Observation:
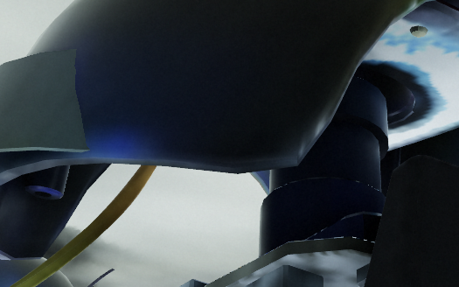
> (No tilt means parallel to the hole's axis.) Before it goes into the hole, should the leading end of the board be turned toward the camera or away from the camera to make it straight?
toward
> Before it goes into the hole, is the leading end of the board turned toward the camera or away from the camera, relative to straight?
away
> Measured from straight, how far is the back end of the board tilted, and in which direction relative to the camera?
12°, toward the camera
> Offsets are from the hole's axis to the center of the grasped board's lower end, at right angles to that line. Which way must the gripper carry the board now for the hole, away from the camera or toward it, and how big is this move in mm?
Away from the camera, 6 mm.
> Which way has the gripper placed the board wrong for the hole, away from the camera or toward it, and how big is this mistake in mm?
Toward the camera, 6 mm.
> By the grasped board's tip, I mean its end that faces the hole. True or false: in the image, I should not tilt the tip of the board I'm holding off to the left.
True
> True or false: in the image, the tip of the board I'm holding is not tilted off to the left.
False
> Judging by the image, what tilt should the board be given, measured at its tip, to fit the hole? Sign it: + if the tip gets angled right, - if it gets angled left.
6°
